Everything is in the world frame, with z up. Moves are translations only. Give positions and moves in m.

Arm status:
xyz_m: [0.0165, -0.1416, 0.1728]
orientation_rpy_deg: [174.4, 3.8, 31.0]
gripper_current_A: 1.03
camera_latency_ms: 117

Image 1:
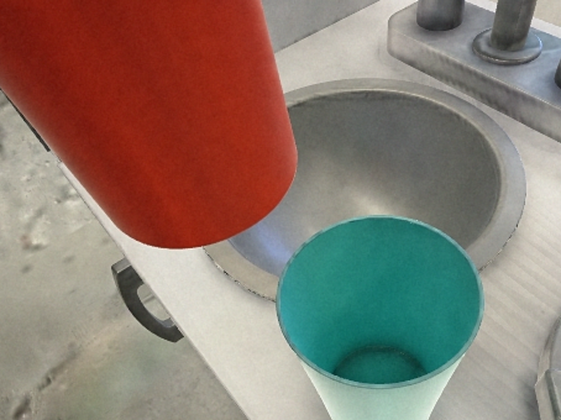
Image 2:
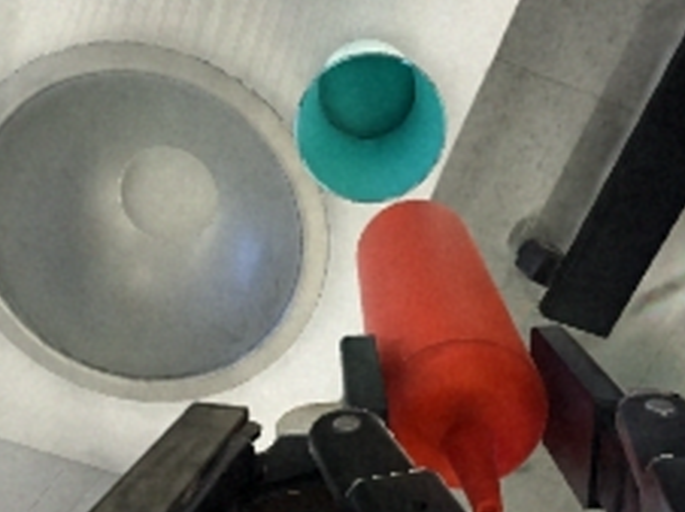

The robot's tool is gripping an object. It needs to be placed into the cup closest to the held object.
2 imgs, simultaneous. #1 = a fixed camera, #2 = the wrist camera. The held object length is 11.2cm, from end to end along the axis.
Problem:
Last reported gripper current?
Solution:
1.03 A
